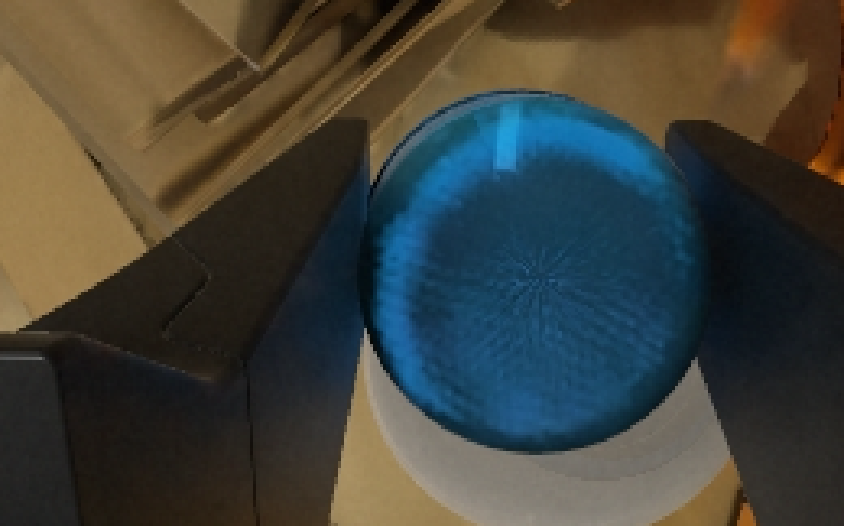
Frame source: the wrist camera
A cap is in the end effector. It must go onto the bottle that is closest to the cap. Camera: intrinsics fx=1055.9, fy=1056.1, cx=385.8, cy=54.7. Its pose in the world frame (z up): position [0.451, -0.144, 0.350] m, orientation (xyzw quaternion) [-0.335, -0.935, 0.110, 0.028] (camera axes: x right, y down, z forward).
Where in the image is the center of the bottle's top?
(607, 338)
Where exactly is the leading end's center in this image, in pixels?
(517, 247)
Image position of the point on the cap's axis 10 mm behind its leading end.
(530, 265)
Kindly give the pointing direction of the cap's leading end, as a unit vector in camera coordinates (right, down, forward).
[0.01, 0.02, 1.00]
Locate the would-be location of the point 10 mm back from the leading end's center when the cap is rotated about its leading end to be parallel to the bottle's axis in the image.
(528, 242)
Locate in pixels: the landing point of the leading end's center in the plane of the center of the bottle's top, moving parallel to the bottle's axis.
(504, 253)
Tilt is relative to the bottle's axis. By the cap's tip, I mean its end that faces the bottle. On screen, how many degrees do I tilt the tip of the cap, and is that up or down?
12°, down
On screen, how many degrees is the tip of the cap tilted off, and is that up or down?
12°, up
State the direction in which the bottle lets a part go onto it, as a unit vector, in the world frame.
[0.00, 0.00, -1.00]
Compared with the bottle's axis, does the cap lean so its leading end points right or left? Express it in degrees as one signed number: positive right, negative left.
-1
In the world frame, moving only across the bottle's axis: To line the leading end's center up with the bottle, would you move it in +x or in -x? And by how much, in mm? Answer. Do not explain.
2.8 mm -x
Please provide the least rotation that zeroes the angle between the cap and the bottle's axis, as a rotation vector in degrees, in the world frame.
[10, -7, 0]
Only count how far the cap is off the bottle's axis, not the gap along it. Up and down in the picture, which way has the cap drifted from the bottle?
Up
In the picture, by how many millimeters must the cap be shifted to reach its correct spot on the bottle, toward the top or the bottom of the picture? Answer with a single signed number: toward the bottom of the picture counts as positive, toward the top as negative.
+9.3 mm
